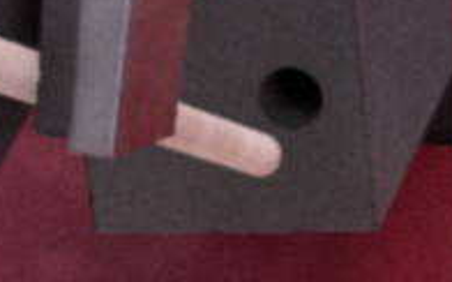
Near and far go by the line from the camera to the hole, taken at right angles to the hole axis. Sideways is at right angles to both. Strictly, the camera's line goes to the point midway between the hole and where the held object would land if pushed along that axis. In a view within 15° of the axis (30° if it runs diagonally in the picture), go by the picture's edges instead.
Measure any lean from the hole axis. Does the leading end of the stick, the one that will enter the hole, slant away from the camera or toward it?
away

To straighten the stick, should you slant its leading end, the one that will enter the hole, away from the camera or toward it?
toward

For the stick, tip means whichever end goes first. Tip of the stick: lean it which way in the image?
Left
